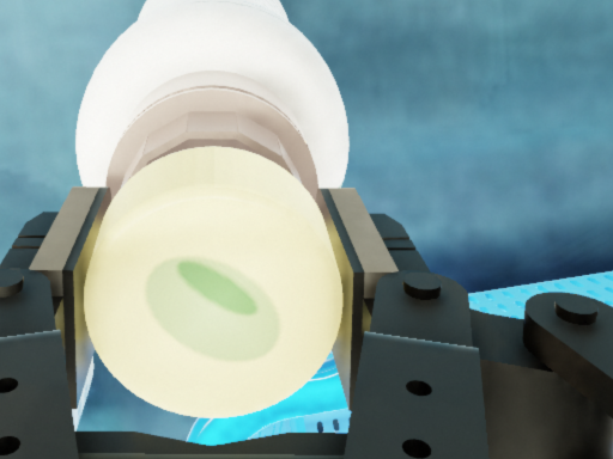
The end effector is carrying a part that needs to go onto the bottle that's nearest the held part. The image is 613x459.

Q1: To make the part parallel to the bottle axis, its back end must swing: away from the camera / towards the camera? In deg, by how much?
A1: Towards, 5.1°
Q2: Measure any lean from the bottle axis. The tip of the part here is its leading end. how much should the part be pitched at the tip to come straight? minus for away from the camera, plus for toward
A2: -5.1°
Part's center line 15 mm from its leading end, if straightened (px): (213, 291)
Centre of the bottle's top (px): (212, 223)
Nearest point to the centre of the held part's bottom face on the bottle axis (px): (212, 228)
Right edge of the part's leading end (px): (328, 251)
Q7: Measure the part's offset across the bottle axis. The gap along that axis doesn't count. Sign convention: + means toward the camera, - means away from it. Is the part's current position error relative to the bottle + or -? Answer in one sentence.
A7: The error is -.
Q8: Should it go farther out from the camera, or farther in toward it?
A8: Farther in toward the camera, 4.2 mm.
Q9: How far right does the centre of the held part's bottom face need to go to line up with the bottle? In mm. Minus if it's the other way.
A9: -0.2
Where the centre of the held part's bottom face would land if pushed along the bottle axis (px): (213, 245)
